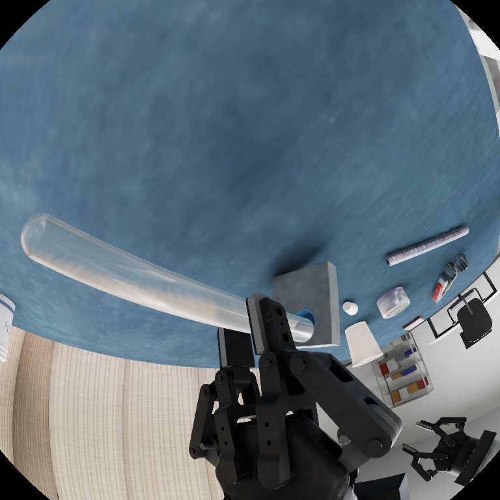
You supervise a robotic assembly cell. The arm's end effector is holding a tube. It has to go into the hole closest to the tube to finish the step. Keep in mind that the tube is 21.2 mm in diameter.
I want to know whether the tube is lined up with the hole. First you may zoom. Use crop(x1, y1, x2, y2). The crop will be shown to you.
crop(250, 280, 350, 380)
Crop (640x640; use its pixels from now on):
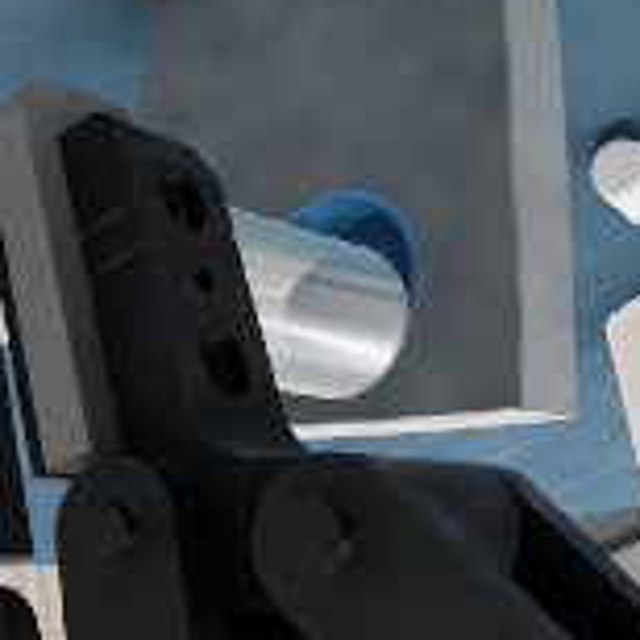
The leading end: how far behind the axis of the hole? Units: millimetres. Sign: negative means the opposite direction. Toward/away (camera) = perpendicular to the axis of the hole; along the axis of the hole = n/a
-9
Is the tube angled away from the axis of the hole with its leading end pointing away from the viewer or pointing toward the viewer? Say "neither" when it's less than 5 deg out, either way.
neither
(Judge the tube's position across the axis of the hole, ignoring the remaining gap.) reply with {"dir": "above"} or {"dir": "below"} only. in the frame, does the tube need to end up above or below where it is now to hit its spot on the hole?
{"dir": "above"}
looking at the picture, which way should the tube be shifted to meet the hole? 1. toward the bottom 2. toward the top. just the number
2
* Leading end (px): [342, 322]
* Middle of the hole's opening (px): [337, 279]
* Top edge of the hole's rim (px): [359, 197]
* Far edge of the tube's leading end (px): [281, 306]
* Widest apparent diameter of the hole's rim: 171 px
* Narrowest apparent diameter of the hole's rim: 139 px
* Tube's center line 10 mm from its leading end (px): [300, 312]
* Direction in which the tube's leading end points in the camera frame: [0.71, 0.39, 0.58]
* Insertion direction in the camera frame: [0.72, 0.39, 0.58]
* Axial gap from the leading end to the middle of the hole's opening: 9 mm
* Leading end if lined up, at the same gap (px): [303, 270]
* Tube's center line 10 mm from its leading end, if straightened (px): [300, 312]
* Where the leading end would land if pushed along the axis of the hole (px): [375, 329]
